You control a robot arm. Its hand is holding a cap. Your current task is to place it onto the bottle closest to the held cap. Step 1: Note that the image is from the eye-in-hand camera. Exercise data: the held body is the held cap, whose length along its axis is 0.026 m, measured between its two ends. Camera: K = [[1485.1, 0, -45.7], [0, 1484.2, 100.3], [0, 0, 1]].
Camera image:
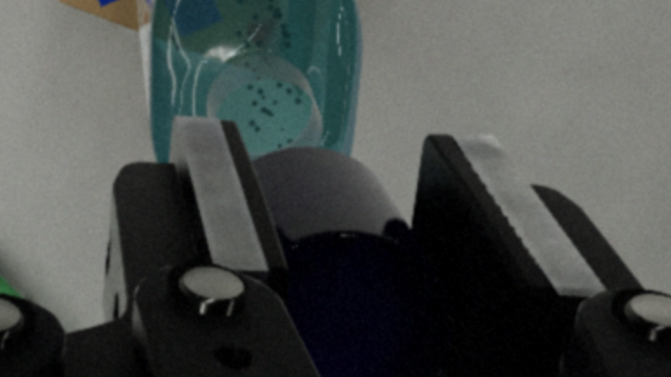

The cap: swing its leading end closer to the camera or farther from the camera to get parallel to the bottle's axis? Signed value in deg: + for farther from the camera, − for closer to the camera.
-1.9
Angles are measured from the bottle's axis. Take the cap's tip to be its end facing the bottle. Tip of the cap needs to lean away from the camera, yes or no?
No
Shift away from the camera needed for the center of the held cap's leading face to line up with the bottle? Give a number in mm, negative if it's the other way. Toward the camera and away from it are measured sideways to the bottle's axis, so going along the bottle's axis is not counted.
0
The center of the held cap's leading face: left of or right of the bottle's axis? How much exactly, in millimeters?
0 mm
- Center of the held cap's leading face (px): (300, 235)
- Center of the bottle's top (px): (262, 105)
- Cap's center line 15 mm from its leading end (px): (321, 289)
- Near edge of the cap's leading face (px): (274, 149)
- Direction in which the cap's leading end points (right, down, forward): [0.08, -0.31, 0.95]
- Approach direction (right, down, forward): [0.09, -0.35, 0.93]
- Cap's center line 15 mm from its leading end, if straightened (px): (318, 294)
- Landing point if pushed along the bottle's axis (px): (262, 106)
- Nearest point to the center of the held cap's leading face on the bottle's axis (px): (301, 233)
